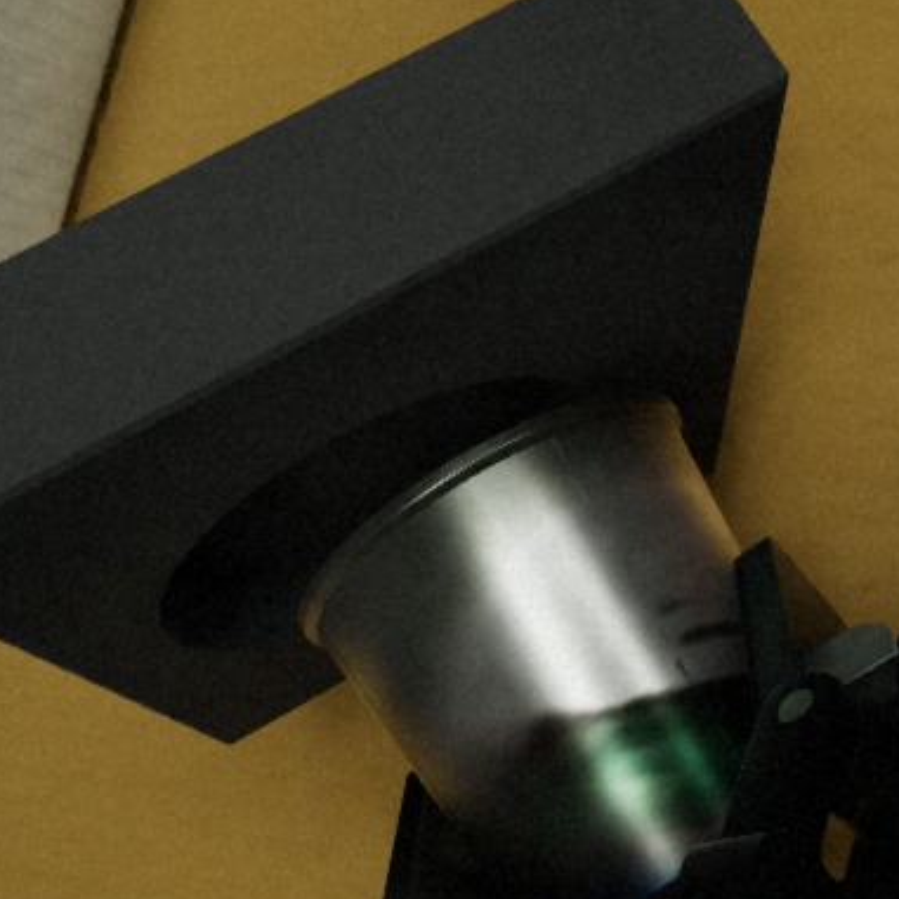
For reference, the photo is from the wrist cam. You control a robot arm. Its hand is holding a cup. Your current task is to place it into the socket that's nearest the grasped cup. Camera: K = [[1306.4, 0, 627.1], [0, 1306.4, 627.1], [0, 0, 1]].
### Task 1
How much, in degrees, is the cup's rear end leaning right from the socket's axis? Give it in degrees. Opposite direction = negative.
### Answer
+0.7
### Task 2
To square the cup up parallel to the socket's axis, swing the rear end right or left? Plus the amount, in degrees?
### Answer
Left, 0.7 deg
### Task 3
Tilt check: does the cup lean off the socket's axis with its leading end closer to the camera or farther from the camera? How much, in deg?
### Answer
Closer, 0.8 deg
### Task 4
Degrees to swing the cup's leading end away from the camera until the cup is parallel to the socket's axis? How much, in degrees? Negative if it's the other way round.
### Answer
+0.8
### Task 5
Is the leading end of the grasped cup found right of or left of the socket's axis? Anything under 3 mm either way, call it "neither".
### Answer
Right
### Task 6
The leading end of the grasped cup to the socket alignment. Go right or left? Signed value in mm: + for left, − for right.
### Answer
+14.2
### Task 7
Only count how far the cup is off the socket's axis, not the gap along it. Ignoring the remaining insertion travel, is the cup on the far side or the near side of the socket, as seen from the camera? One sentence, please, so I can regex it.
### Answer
It is on the far side.
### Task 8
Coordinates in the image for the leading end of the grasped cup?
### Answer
[493, 523]
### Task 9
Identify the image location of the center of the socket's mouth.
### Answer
[386, 524]
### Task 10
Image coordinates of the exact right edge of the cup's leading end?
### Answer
[676, 416]
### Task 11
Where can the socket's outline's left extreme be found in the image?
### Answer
[177, 642]
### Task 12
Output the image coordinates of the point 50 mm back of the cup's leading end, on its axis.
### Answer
[659, 793]
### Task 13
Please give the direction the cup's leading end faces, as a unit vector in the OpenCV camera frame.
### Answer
[-0.52, -0.83, 0.18]
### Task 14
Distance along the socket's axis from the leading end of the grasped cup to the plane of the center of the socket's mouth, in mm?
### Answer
3.0 mm
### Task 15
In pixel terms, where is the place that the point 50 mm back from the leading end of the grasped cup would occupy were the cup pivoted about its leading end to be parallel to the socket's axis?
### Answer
[655, 795]
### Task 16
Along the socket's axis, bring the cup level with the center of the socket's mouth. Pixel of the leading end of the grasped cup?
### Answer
[484, 508]
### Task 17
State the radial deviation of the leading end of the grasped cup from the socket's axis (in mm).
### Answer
21.0 mm
